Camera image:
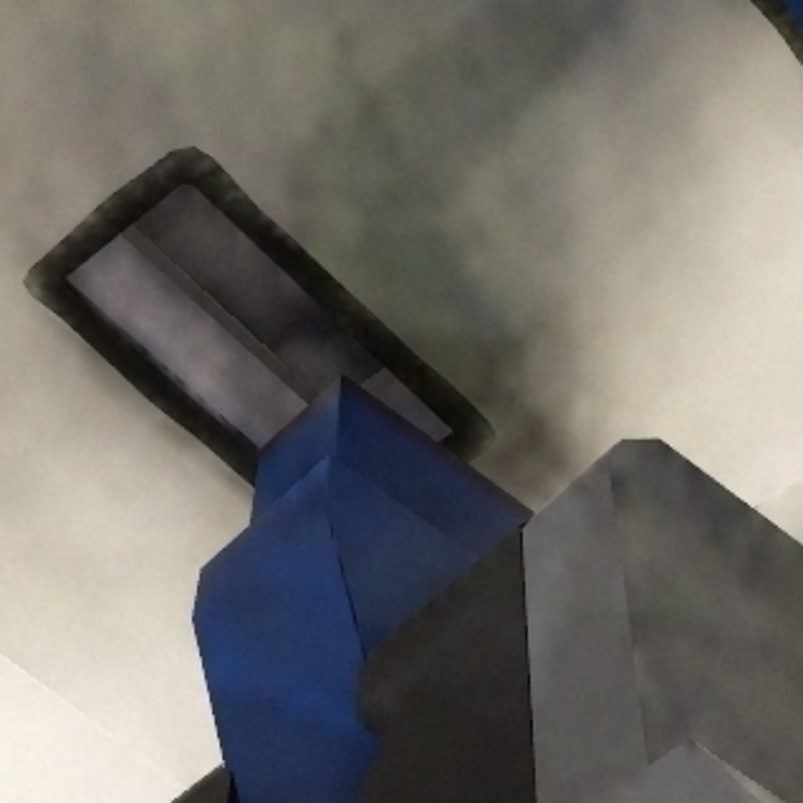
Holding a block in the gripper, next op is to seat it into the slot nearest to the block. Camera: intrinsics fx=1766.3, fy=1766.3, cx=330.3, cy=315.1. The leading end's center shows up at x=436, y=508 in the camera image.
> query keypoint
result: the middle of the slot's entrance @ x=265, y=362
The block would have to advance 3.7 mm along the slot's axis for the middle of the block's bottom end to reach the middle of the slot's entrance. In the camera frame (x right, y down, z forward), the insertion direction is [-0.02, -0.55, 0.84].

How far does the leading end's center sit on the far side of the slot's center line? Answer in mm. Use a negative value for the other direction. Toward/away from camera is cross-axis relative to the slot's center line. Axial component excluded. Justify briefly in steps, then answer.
Leading end at x=436, y=508, slot at x=265, y=362
Gap along the axis ≈ 3.7 mm
Pushed straight in, it lands at x=432, y=463
Its miss has a component of 109.2 px farther from the camera
Scale that way ≈ 15.47 px/mm
Offset = 109.2 / 15.47 = 7.1 mm
Answer: 7.1
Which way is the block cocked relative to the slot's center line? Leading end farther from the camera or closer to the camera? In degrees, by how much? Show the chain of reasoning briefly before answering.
If it were straight, the block would be seen about 40° from end-on
It's seen about 41° from end-on
Its back end leans 41 - 40 = 1° farther from the camera, so its leading end points closer to the camera
Answer: 1 deg closer
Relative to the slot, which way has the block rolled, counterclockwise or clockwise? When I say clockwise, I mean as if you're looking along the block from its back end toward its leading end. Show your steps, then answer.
Across its leading end, its midline runs from x=300, y=412 to x=564, y=599
Matched to the slot, that would run from x=319, y=397 to x=545, y=611
So it's rolled about 9° counterclockwise
Answer: Counterclockwise
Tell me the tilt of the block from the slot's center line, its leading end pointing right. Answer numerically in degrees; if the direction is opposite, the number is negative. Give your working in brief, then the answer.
Leading end at x=436, y=508
10 mm back along its center line: x=434, y=648
If it were straight, that would be at x=451, y=646
The difference has a component of 17.1 px left
At about 21.45 px/mm, that's 17.1 / 21.45 = 0.8 mm
Its back end leans asin(0.8 / 10) = 5° that way, so its leading end points right
Answer: 5
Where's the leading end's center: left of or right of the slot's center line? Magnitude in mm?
8.4 mm right
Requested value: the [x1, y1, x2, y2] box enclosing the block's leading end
[259, 373, 608, 631]
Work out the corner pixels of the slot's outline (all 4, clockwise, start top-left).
x=57, y=282, x=187, y=177, x=460, y=436, x=333, y=523
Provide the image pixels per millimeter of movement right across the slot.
19.6
